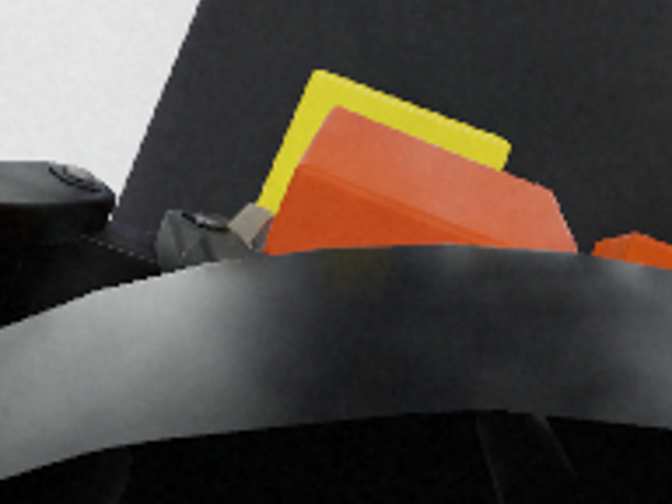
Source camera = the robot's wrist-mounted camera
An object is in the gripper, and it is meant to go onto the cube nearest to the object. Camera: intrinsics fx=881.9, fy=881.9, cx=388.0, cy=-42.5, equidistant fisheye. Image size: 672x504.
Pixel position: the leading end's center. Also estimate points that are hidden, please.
(399, 251)

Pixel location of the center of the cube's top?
(373, 202)

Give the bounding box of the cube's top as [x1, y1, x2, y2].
[231, 65, 512, 343]

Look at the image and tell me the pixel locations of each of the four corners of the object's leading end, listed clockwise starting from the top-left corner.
(333, 101), (555, 189), (459, 383), (251, 302)

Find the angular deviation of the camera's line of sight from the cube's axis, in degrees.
5°

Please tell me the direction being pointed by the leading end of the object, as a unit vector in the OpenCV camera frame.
[0.06, -0.03, 1.00]

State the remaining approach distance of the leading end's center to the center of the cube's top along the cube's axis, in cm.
Can't tell exactly when looking along the axis: roughly 0 to 2.2 cm. A look from the side would help.

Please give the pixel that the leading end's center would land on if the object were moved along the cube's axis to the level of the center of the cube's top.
(399, 252)

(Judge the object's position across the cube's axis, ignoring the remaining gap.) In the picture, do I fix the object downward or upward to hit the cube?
Fix it upward in the picture.

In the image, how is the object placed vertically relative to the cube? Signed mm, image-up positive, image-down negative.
-11 mm

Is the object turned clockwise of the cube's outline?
Yes.

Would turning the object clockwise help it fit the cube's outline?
No.

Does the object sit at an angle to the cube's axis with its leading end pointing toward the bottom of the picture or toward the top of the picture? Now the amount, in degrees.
Unclear from this view: somewhere between 47° up and 7° up. A closer look or another angle would help.

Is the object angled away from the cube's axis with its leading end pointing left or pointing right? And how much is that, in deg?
Can't tell exactly from this view: probably between 6° left and 34° right. A closer look or another angle would help.
